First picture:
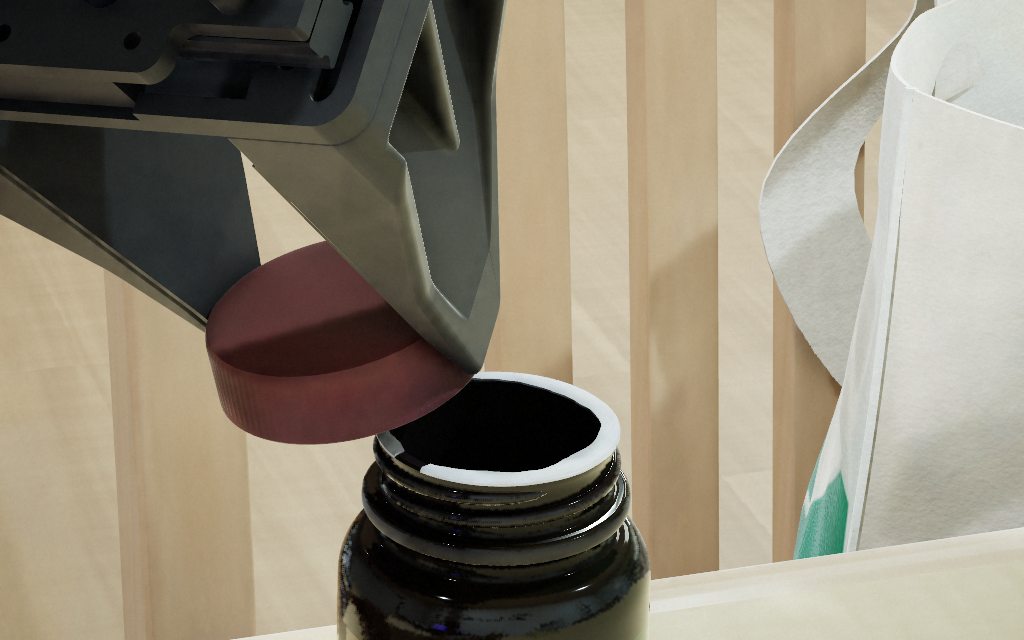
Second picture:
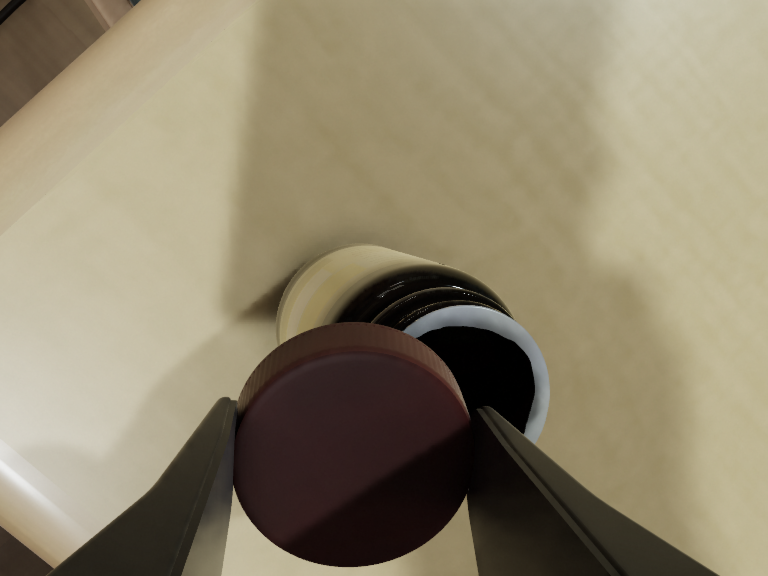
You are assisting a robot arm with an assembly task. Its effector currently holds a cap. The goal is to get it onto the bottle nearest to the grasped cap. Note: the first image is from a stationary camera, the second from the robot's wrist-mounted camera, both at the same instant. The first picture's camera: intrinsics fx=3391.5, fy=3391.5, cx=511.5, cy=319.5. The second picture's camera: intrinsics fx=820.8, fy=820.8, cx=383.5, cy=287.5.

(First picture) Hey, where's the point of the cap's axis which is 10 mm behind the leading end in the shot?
[338, 310]
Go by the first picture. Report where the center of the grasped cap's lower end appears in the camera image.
[353, 367]
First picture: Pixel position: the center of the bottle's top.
[497, 424]
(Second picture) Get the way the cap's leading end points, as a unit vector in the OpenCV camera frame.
[-0.10, -0.30, 0.95]
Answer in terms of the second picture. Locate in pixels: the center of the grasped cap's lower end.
[351, 431]
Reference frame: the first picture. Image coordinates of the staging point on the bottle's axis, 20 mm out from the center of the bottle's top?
[500, 301]
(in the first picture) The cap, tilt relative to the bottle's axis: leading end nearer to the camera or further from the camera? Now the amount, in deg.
5 degrees further
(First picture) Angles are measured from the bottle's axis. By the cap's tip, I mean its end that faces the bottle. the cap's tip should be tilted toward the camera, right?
yes
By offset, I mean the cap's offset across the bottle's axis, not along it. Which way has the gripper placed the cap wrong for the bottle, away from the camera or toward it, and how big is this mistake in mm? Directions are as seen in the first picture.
Away from the camera, 8 mm.
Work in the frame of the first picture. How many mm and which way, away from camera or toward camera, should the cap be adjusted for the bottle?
8 mm toward the camera.
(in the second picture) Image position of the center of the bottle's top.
[462, 400]
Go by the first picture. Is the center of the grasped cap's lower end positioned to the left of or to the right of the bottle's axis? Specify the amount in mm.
21 mm left
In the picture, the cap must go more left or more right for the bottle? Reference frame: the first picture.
More right
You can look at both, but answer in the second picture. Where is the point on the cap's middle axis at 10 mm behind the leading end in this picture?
[354, 459]
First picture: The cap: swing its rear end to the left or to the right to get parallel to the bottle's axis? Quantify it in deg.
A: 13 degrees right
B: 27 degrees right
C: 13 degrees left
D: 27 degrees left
A
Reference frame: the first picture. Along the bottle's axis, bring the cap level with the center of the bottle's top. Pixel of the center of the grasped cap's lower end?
[353, 398]
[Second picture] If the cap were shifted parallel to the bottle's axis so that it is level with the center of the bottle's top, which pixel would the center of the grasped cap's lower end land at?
[344, 422]
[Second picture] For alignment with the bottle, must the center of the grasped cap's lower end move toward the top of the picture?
yes
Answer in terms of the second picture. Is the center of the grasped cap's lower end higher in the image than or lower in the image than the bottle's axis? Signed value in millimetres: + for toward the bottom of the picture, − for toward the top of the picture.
2
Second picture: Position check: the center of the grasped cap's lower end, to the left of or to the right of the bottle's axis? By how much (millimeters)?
23 mm left
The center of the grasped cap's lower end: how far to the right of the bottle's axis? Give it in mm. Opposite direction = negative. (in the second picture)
-23
